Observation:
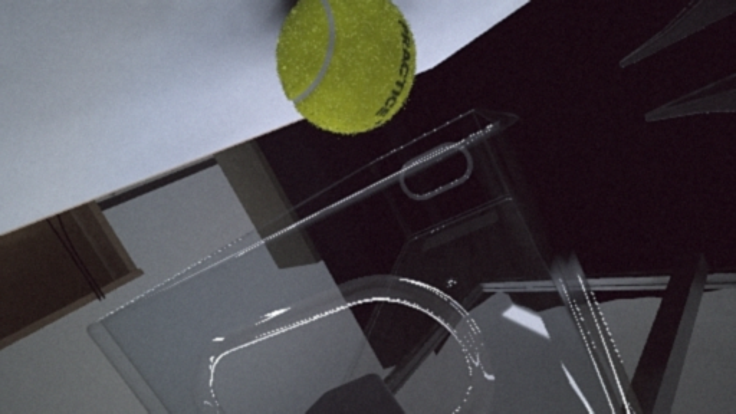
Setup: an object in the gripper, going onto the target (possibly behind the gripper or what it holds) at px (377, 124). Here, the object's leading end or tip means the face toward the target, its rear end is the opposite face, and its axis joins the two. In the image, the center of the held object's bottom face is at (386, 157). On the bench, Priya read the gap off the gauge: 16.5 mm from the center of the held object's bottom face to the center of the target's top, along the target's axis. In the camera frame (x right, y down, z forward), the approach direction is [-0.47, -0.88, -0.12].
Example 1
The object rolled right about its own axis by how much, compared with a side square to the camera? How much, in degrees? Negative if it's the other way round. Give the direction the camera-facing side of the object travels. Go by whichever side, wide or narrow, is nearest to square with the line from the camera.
-13

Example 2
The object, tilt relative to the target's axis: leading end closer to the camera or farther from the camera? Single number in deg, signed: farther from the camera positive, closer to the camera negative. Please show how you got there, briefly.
If it were straight, the object would be seen about 92° from end-on
It's seen about 91° from end-on
Its rear end leans 92 - 91 = 1° closer to the camera, so its leading end points farther from the camera
So: 1
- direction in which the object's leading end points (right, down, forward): [-0.46, -0.88, -0.11]
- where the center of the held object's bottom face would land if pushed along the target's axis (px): (371, 126)
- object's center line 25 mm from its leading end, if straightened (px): (410, 203)
